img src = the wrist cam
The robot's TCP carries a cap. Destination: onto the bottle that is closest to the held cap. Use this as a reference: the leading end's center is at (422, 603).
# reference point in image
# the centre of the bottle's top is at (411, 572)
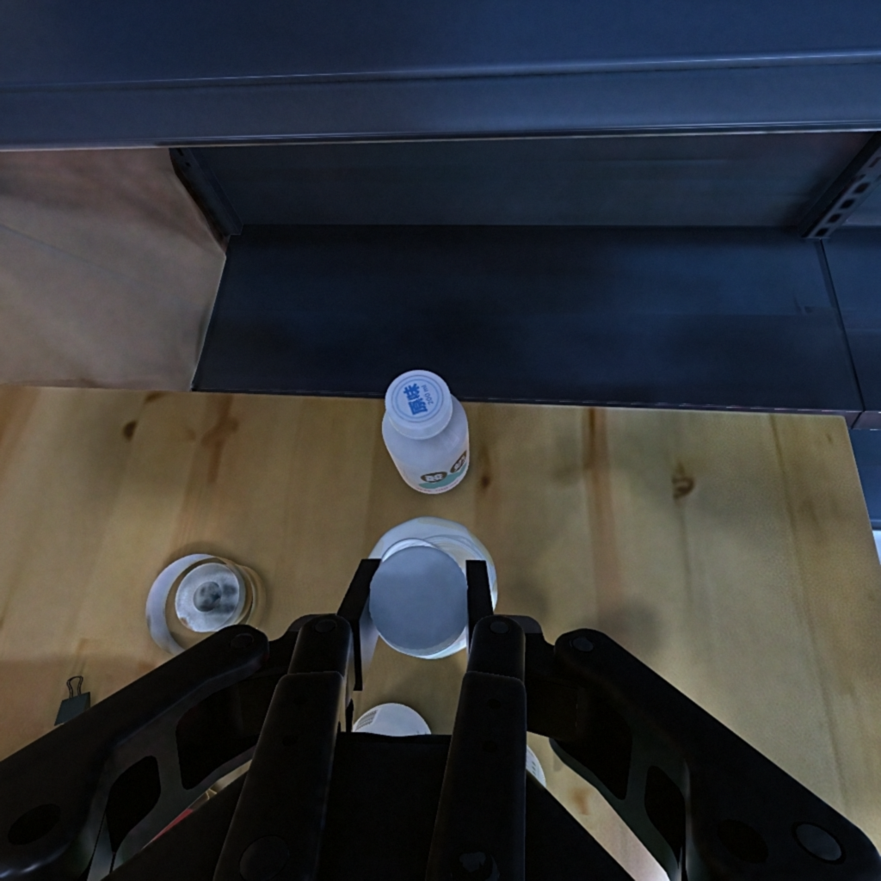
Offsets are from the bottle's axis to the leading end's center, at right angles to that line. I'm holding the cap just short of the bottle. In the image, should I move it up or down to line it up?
up

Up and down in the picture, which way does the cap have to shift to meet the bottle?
Up

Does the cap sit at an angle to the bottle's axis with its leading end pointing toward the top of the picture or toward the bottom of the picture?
down
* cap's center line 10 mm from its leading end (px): (419, 597)
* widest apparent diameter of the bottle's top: 72 px
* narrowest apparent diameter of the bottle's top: 67 px
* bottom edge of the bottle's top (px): (410, 608)
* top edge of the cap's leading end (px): (423, 556)
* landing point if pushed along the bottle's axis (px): (427, 605)
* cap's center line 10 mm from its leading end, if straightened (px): (419, 603)
